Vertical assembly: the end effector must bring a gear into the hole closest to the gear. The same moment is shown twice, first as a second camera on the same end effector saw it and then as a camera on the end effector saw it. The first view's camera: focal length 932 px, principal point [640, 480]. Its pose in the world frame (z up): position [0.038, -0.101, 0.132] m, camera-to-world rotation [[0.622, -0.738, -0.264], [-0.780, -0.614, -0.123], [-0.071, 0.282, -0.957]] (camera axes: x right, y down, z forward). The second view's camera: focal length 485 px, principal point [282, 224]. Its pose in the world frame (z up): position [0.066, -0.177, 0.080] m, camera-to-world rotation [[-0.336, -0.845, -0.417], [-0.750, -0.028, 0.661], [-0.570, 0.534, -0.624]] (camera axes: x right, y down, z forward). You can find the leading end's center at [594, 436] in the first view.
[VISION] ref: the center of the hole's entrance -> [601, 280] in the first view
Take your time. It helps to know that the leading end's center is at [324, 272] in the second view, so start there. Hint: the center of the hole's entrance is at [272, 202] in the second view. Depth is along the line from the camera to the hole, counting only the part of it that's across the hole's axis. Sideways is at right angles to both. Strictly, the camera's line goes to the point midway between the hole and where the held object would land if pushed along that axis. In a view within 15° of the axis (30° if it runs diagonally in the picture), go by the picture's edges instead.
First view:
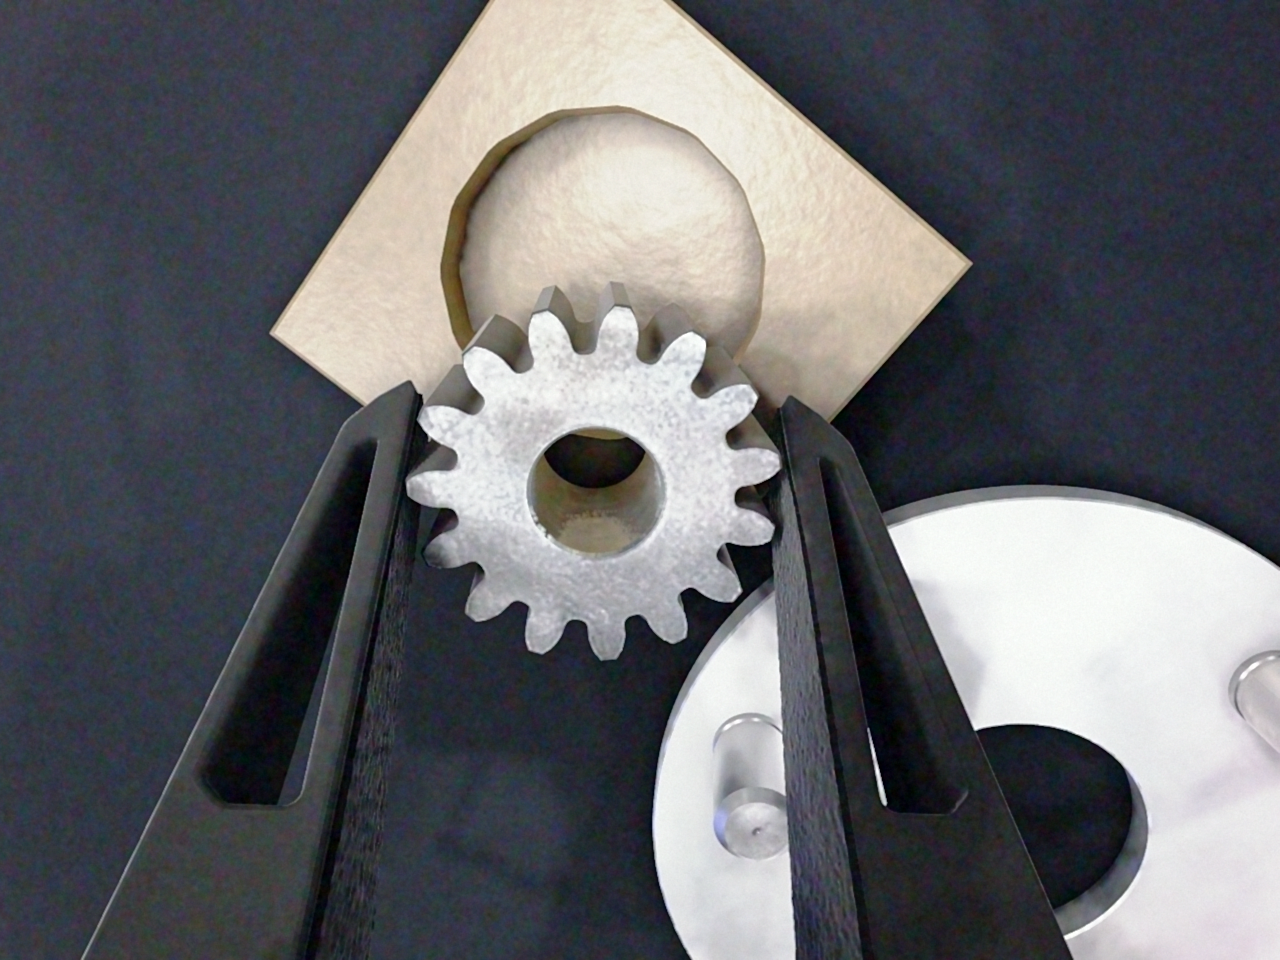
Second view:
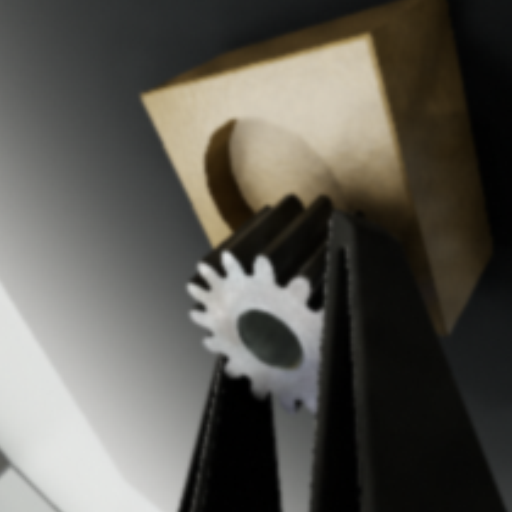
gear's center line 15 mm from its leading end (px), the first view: [595, 467]
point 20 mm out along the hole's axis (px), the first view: [582, 293]
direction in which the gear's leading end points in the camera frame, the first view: [-0.05, -0.30, 0.95]
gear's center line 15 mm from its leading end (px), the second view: [293, 310]
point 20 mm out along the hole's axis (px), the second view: [219, 248]
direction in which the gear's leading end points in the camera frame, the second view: [0.51, -0.48, 0.72]
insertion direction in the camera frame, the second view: [0.57, -0.53, 0.62]
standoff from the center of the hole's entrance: 4.4 mm
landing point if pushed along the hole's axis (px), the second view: [333, 261]
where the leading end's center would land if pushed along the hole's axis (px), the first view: [598, 429]

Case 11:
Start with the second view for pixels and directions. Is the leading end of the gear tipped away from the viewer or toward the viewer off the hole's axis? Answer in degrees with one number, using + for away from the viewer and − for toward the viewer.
+7.1

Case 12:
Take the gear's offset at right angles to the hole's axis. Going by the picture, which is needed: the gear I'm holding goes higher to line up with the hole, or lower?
higher

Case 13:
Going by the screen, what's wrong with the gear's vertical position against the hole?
It's low

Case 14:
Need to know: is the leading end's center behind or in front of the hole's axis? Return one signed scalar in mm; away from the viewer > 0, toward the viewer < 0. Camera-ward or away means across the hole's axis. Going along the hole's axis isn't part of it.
-0.5

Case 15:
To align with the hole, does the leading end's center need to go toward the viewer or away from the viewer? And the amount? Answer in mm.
0.5 mm away
